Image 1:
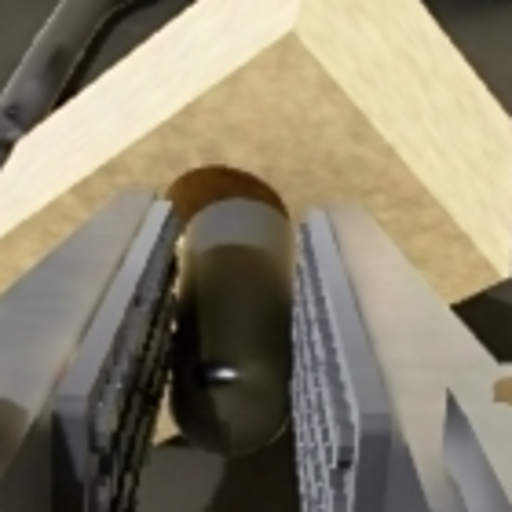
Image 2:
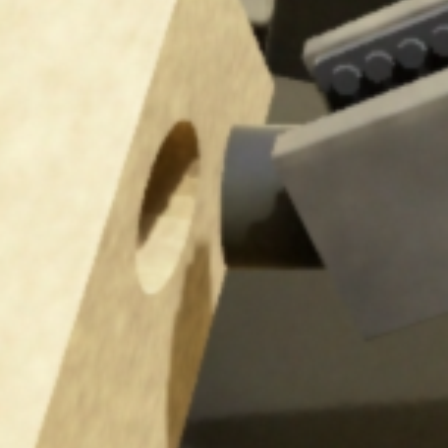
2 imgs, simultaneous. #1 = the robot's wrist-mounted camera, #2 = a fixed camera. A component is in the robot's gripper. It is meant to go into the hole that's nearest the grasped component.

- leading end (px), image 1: [240, 247]
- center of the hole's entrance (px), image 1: [226, 219]
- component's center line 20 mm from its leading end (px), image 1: [233, 344]
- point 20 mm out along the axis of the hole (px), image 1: [193, 318]
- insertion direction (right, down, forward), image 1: [0.18, -0.71, 0.68]
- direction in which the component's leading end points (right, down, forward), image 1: [0.03, -0.67, 0.74]
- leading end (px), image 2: [232, 196]
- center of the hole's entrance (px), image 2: [169, 205]
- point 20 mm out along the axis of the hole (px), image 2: [356, 237]
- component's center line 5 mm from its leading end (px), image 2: [280, 197]
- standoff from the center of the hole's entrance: 6 mm
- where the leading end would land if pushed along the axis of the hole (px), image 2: [180, 187]
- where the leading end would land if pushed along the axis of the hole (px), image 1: [248, 220]

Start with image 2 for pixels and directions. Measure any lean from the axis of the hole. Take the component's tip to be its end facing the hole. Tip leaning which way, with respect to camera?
Toward the camera.

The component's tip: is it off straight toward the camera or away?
Toward, by 5°.

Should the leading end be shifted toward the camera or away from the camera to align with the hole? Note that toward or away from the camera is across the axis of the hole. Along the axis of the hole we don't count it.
toward

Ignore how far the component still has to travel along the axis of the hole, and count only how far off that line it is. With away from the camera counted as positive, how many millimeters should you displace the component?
-2 mm
